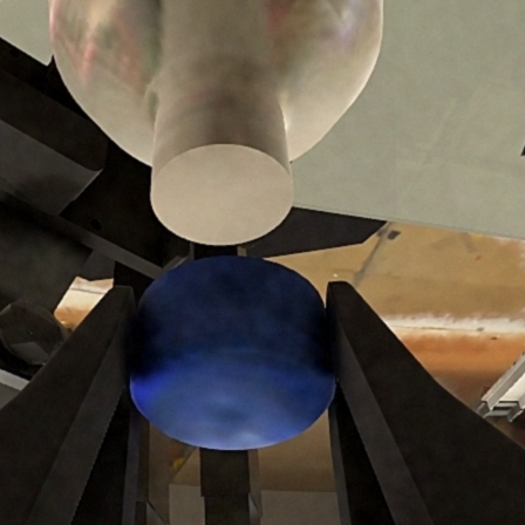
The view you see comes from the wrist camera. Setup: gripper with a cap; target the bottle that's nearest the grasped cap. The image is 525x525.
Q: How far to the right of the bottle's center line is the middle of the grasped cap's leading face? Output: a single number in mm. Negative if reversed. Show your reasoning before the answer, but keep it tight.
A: Leading end at x=231, y=321, bottle at x=222, y=198
Gap along the axis ≈ 23.1 mm
Pushed straight on, it lands at x=226, y=210
Its miss has a component of 3.5 px to the right
Scale that way ≈ 5.9 px/mm
Offset = 3.5 / 5.9 = 0.6 mm
=> 0.6
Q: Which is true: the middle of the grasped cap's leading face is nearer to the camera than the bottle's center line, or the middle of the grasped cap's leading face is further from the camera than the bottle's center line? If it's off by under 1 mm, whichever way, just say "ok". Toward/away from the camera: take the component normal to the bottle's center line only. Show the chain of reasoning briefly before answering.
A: Leading end at x=231, y=321, bottle at x=222, y=198
Gap along the axis ≈ 23.1 mm
Pushed straight on, it lands at x=226, y=210
Its miss has a component of 12.2 px further from the camera
Scale that way ≈ 4.11 px/mm
Offset = 12.2 / 4.11 = 3.0 mm
=> Further
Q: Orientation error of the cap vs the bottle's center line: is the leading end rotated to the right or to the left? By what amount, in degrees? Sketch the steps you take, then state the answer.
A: Leading end at x=231, y=321
10 mm back along its center line: x=232, y=375
If it were straight, that would be at x=234, y=378
The difference has a component of 1.7 px to the left
At about 7.1 px/mm, that's 1.7 / 7.1 = 0.2 mm
Its rear end leans asin(0.2 / 10) = 1° that way, so its leading end points to the right
=> Right, 1 degree
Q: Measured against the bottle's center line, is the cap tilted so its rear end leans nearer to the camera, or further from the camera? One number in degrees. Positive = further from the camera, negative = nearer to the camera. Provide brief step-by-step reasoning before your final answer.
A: Leading end at x=231, y=321
10 mm back along its center line: x=232, y=375
If it were straight, that would be at x=234, y=378
The difference has a component of 3.0 px nearer to the camera
At about 3.58 px/mm, that's 3.0 / 3.58 = 0.8 mm
Its rear end leans asin(0.8 / 10) = 5° that way, so its leading end points further from the camera
=> -5
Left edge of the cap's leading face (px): x=137, y=322
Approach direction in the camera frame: [-0.08, -0.65, 0.75]
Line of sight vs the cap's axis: 50 degrees
